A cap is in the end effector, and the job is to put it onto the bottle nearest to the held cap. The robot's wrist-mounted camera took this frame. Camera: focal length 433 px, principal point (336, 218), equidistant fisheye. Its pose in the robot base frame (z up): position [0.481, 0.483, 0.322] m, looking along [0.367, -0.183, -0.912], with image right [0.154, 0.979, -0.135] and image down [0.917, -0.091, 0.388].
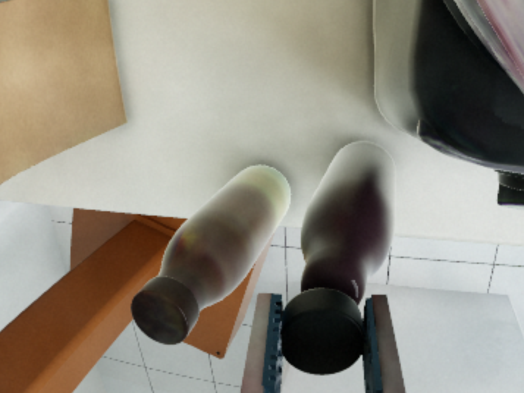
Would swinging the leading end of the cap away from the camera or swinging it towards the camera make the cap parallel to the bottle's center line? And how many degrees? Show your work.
Leading end at (321, 321)
10 mm back along its center line: (321, 337)
If it were straight, that would be at (317, 337)
The difference has a component of 1.0 px towards the camera
At about 2.04 px/mm, that's 1.0 / 2.04 = 0.5 mm
Its back end leans asin(0.5 / 10) = 3° that way, so its leading end points away from the camera
Final answer: Towards, 3°
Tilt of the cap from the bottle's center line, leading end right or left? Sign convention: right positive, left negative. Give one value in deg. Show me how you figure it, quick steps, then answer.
Leading end at (321, 321)
10 mm back along its center line: (321, 337)
If it were straight, that would be at (317, 337)
The difference has a component of 4.4 px right
At about 2.69 px/mm, that's 4.4 / 2.69 = 1.6 mm
Its back end leans asin(1.6 / 10) = 9° that way, so its leading end points left
Final answer: -9
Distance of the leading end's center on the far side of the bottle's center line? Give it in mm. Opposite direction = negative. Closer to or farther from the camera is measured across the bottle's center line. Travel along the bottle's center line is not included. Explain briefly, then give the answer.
Leading end at (321, 321), bottle at (330, 296)
Gap along the axis ≈ 8.5 mm
Pushed straight on, it lands at (325, 309)
Its miss has a component of 13.6 px away from the camera
Scale that way ≈ 2.01 px/mm
Offset = 13.6 / 2.01 = 6.8 mm
Final answer: 6.8
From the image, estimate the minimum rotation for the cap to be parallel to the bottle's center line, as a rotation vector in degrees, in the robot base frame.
[10, -1, 0]
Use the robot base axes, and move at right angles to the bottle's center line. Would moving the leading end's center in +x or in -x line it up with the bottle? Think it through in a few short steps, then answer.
Move right ≈ 0.6 mm, along [0.38, 0.93, 0.00]
Move away from the camera ≈ -6.8 mm, along [0.93, -0.38, 0.00]
x: 0.6 × 0.38 + -6.8 × 0.93 = -6.1 mm
Final answer: -x
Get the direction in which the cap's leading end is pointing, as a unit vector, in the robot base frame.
[-0.02, -0.17, -0.99]
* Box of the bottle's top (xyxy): [303, 273, 356, 317]
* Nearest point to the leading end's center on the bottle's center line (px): (326, 308)
